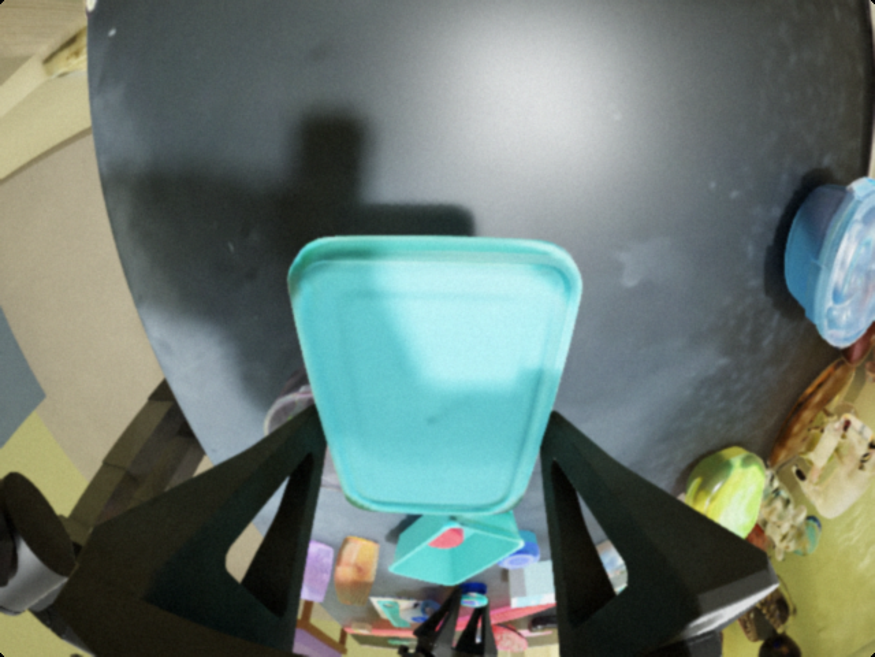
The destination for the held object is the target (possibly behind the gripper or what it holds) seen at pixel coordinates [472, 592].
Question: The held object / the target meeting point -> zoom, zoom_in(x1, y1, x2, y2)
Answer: zoom_in(410, 500, 550, 640)
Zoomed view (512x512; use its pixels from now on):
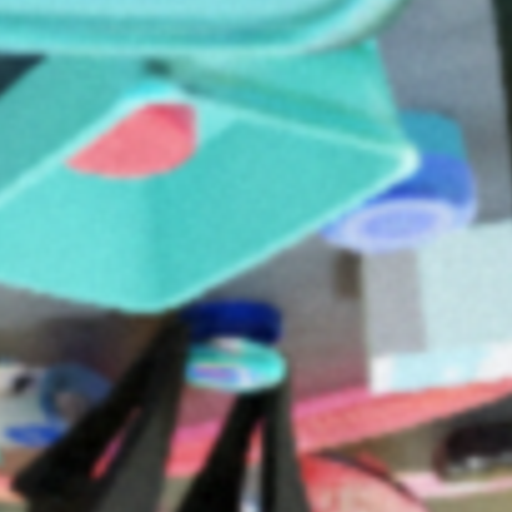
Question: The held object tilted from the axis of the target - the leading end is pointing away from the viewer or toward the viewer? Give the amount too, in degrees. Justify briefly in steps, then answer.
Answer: If it were straight, the held object would be seen about 72° from end-on
It's seen about 70° from end-on
Its tail end leans 72 - 70 = 2° toward the viewer, so its leading end points away from the viewer
Answer: 2 deg away
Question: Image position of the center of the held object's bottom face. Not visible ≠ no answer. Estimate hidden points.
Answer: x=227, y=357
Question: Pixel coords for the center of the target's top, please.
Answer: x=230, y=337
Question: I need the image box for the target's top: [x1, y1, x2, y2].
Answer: [175, 320, 284, 352]
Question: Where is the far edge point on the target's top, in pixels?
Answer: x=230, y=352
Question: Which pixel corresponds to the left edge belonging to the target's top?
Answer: x=175, y=338
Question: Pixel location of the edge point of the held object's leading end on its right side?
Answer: x=284, y=361
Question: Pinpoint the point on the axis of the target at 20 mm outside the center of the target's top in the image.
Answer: x=231, y=391
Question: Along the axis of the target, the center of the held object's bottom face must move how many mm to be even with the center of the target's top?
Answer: 7.1 mm
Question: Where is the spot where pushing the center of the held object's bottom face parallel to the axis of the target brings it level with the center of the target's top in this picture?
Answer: x=227, y=338
